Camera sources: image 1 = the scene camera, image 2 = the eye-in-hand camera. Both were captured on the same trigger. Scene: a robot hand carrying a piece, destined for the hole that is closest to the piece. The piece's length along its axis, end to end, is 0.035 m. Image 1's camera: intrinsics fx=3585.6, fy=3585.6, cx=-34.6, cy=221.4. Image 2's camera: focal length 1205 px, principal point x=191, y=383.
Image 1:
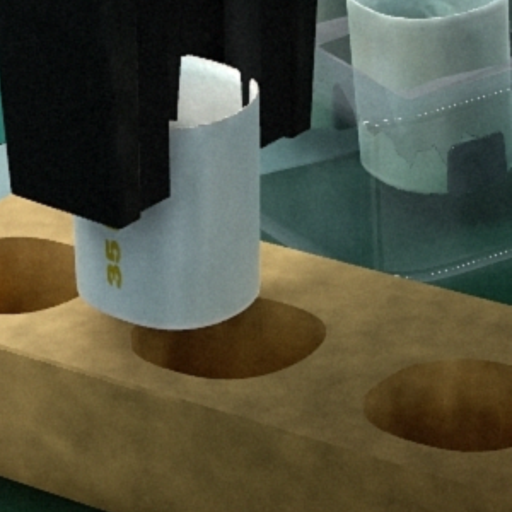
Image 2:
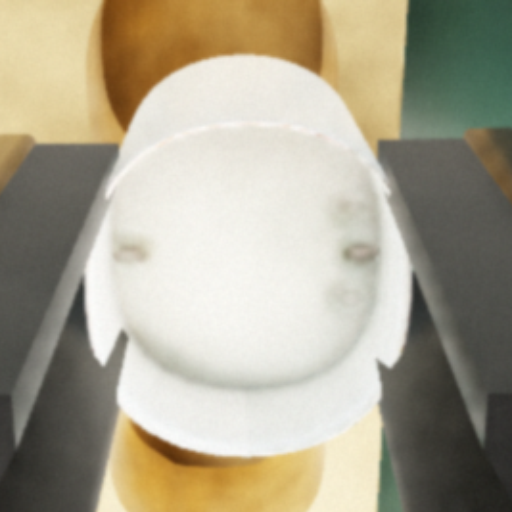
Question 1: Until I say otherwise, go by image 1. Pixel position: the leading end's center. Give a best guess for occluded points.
x=166, y=291
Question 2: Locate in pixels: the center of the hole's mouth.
x=226, y=335
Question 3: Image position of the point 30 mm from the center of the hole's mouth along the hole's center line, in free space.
x=211, y=163
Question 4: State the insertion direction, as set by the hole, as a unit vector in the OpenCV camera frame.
[0.11, 0.91, 0.40]
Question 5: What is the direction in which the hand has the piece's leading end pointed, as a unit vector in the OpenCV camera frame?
[0.05, 0.90, 0.44]
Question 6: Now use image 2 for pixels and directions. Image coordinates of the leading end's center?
x=241, y=192
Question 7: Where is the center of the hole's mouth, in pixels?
x=212, y=95
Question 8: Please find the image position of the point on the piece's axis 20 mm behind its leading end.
x=244, y=247
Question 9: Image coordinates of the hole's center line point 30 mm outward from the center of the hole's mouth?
x=212, y=178
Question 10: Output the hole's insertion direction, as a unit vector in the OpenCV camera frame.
[0.01, -0.46, 0.89]
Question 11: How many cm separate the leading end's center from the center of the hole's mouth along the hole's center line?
0.70 cm
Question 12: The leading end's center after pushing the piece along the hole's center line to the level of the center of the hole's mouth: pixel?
x=240, y=173
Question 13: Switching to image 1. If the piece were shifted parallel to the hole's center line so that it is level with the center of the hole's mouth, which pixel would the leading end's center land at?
x=170, y=330
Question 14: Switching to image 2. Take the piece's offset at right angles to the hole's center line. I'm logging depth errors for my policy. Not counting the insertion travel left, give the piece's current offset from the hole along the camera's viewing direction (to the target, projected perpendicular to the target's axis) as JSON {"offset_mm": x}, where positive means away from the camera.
{"offset_mm": 9.2}
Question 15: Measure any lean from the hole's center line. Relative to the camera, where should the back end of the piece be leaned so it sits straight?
Away from the camera
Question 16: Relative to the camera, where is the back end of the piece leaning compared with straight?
Toward the camera
